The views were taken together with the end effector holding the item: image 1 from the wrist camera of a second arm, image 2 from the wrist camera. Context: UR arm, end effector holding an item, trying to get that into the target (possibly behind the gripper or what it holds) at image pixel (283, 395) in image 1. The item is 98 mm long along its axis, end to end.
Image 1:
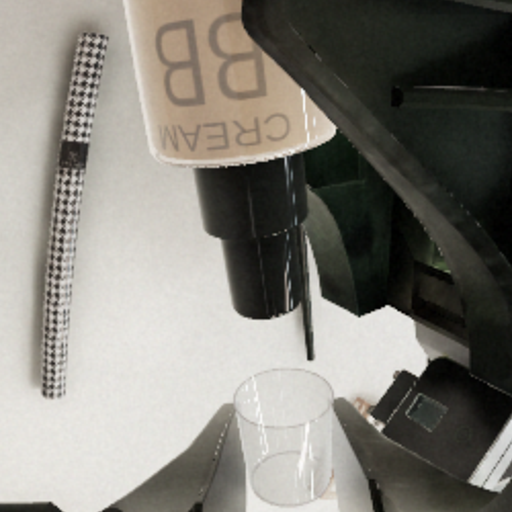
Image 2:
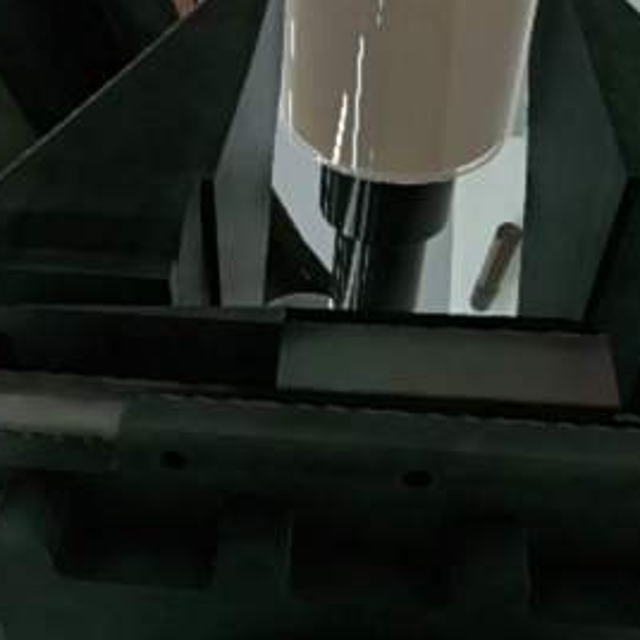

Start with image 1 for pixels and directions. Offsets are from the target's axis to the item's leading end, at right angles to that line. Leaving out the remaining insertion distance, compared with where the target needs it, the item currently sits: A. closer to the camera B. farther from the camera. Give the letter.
B
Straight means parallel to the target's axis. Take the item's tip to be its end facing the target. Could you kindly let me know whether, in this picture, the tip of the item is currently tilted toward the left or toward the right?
The tip is tilted toward the right.
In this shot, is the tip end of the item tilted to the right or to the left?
It's tilted to the right.
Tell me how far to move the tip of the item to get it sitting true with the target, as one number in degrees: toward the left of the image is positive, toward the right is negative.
3.2°
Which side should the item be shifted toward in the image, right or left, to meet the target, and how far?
Right, 1.8 mm
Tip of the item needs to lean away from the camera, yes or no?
No
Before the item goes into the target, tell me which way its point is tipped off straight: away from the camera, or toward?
Away
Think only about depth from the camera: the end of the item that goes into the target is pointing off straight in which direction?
Away from the camera
